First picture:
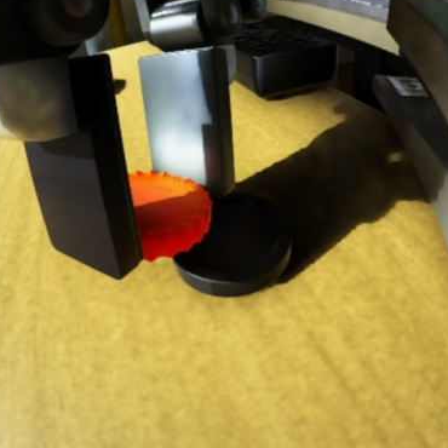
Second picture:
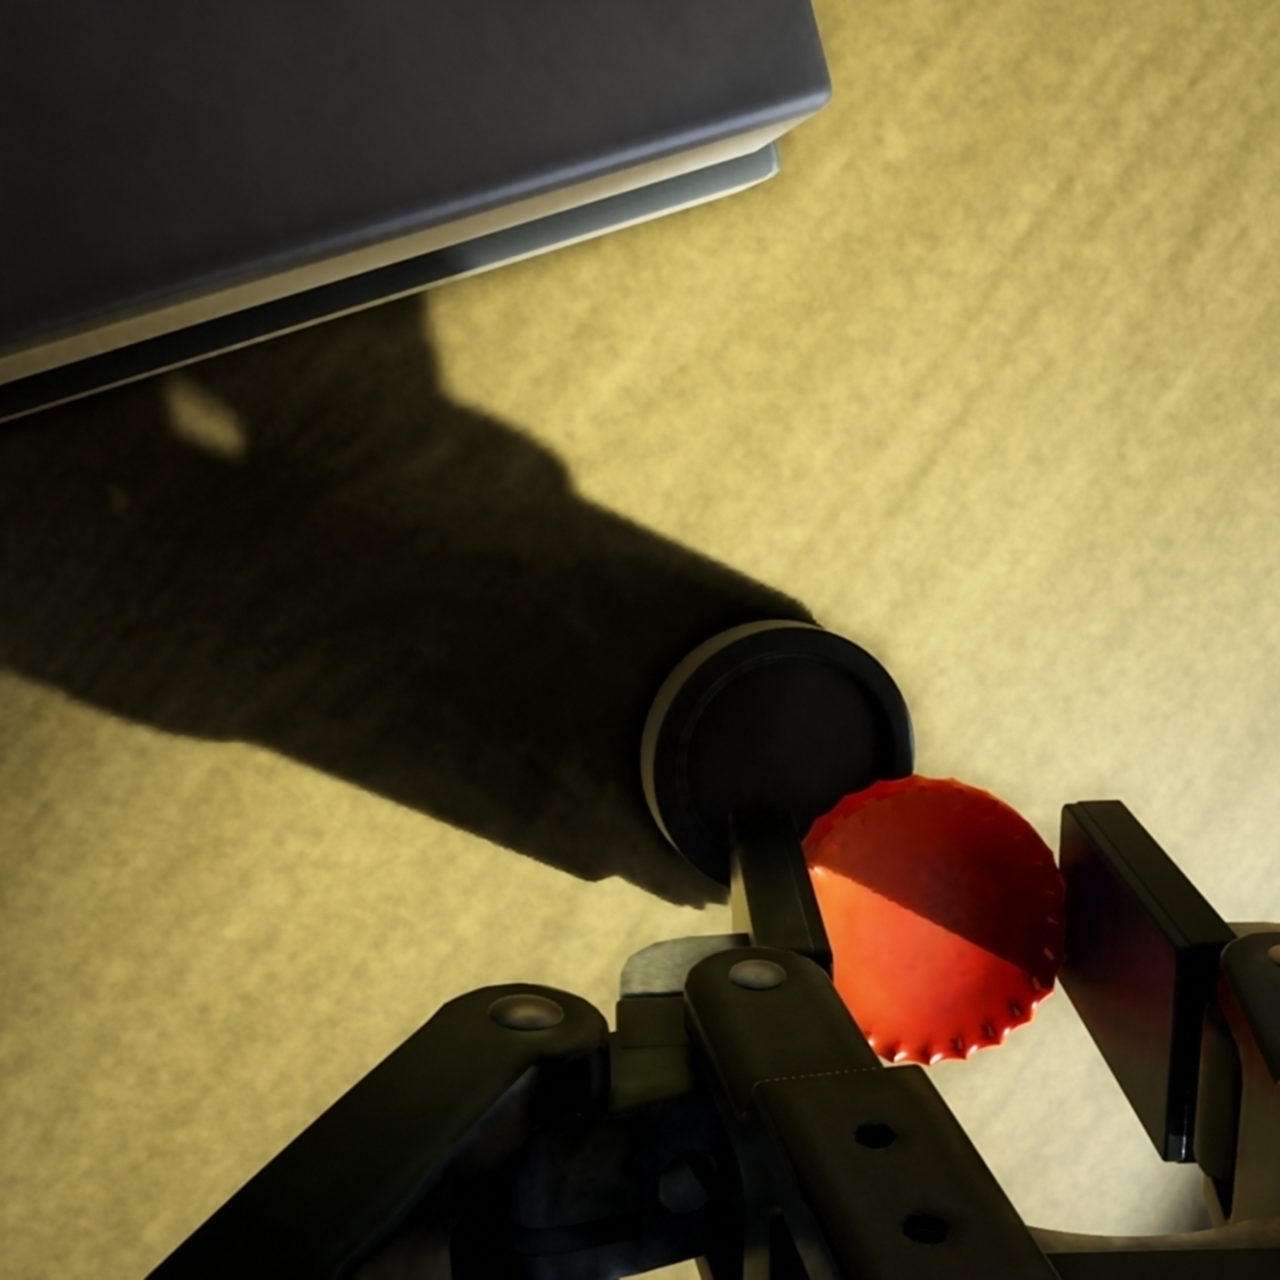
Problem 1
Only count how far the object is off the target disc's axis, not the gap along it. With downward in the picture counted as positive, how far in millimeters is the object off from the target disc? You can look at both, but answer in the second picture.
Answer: +15.8 mm

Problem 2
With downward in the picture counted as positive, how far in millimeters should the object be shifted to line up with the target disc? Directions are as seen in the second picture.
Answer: -15.8 mm

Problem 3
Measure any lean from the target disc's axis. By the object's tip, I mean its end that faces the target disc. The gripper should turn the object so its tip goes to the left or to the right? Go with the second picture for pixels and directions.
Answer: So the tip goes to the left.

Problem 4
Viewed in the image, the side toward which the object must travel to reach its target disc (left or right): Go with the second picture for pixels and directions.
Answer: Left

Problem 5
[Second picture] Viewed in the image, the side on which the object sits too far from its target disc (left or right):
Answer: Right

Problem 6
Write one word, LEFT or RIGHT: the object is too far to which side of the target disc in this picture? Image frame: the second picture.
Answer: RIGHT

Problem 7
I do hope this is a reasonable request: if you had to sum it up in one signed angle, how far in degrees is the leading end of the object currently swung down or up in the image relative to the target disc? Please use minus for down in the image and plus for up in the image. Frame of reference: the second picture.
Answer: -2°

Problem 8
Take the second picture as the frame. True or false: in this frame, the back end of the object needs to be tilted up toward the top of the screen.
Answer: False

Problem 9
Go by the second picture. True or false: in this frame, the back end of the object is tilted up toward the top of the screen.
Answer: True
